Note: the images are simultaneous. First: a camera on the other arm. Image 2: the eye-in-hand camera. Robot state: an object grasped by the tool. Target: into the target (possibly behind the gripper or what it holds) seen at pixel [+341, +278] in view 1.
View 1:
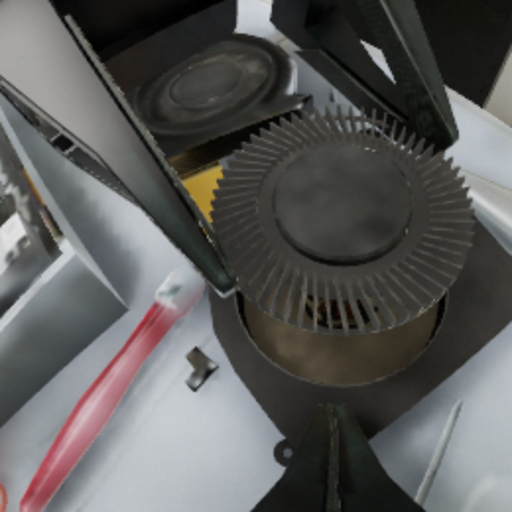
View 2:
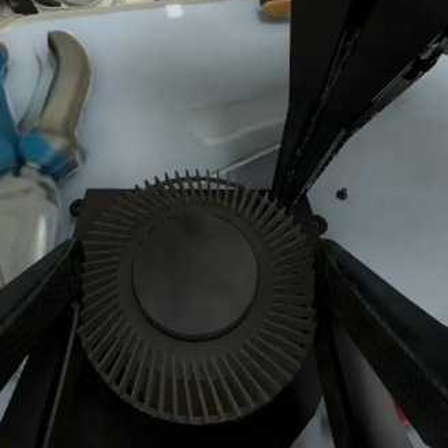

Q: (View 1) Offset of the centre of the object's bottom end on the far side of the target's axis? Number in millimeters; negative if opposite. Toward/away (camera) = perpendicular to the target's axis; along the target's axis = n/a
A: 3.8
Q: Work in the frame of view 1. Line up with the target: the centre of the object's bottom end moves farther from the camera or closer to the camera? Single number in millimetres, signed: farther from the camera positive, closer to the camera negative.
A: -3.8
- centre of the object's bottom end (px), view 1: [342, 208]
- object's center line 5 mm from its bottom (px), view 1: [343, 196]
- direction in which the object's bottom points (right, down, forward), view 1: [0.06, 0.38, 0.92]
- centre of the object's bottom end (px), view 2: [195, 276]
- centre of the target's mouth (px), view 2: [206, 300]
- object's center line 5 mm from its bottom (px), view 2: [194, 267]
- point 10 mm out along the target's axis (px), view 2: [205, 289]
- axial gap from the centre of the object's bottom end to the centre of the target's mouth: 28.4 mm
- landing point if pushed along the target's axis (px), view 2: [198, 310]
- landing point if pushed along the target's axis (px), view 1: [341, 266]
